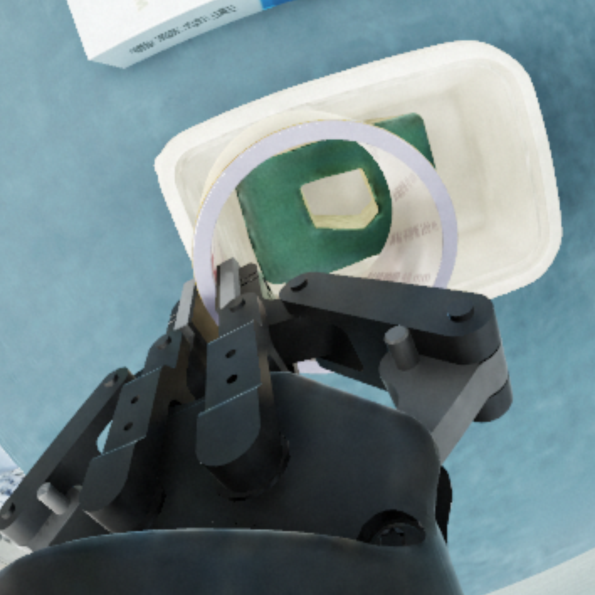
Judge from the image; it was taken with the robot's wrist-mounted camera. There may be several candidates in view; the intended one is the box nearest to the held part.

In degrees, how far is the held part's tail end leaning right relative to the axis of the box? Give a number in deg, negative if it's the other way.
8

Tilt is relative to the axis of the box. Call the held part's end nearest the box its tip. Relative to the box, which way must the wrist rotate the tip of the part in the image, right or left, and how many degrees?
Right, 8 degrees

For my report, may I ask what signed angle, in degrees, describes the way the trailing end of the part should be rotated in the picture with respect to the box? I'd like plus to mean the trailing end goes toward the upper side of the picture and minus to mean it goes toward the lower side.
+4°

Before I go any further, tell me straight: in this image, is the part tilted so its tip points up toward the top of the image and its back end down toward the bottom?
Yes

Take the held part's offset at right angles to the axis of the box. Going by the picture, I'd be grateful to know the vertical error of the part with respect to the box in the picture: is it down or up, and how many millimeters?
Down, 1.9 mm
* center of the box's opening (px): (378, 208)
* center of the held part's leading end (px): (304, 215)
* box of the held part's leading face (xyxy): [201, 110, 403, 308]
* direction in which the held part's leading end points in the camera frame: [-0.07, -0.47, 0.88]

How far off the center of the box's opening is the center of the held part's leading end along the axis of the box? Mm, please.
Hard to tell from nearly end-on: roughly 1 to 24 mm. A look from the side would settle it.
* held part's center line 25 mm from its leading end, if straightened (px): (306, 228)
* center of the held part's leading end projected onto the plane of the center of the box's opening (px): (304, 209)
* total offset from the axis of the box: 34.1 mm
